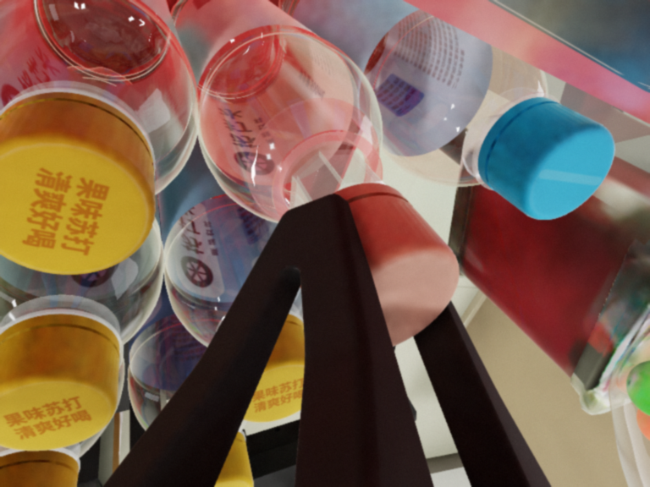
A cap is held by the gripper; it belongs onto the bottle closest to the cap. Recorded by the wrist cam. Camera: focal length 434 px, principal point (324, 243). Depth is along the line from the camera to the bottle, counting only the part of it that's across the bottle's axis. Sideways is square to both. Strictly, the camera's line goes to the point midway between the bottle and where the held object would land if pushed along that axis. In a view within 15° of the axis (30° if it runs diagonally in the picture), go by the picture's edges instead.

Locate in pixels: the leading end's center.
(351, 240)
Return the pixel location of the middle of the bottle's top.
(355, 224)
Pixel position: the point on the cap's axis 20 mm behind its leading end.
(396, 305)
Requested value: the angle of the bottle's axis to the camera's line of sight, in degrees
42°
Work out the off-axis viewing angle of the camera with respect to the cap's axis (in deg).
48°
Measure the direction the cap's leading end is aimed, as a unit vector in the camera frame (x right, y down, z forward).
[-0.38, -0.62, 0.68]
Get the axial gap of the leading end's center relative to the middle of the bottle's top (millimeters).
7.9 mm
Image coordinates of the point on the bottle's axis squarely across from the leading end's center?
(369, 243)
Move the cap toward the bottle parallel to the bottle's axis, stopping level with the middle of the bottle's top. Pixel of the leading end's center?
(338, 221)
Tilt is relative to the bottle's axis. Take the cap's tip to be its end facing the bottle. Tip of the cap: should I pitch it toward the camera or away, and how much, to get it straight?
Away, 5°
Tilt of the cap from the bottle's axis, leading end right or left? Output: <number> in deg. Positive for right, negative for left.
-1
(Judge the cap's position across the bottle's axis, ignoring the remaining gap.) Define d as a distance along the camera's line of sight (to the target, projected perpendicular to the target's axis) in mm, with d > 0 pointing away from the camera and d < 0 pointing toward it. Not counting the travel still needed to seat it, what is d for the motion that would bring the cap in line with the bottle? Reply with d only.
3.8
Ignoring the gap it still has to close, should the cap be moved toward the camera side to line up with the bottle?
No
